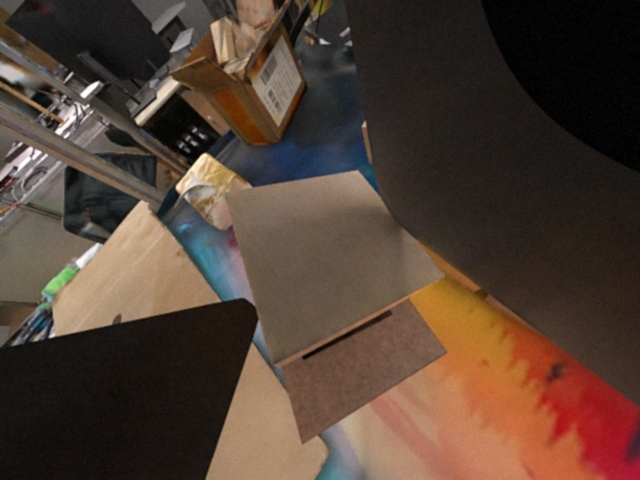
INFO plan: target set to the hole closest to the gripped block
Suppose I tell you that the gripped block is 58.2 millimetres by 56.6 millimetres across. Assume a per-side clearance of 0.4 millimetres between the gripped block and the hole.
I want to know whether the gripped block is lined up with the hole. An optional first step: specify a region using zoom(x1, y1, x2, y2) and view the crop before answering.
zoom(150, 170, 460, 480)
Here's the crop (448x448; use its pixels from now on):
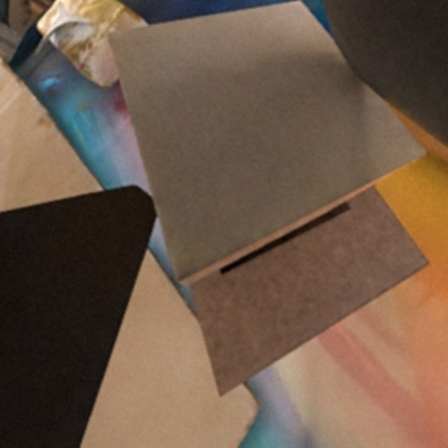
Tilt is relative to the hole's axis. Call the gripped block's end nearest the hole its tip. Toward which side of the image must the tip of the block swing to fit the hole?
Right
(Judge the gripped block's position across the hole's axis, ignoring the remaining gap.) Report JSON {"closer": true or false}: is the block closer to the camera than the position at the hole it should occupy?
{"closer": true}
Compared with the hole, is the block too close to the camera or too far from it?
Too close
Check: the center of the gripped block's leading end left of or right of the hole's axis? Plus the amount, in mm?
left, 12.1 mm
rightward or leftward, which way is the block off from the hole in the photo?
leftward
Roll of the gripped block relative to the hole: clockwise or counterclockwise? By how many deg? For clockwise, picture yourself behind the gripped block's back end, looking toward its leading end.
counterclockwise, 1.4°
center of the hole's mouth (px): (259,175)
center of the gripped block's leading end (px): (231,175)
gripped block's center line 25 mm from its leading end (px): (240,150)
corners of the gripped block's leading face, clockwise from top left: (141,140), (262,102), (324,212), (184,287)
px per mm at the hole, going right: 2.2
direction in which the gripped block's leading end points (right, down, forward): [-0.16, 0.56, 0.81]
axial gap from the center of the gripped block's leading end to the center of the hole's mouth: 10.1 mm
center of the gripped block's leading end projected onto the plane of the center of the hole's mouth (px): (231,184)
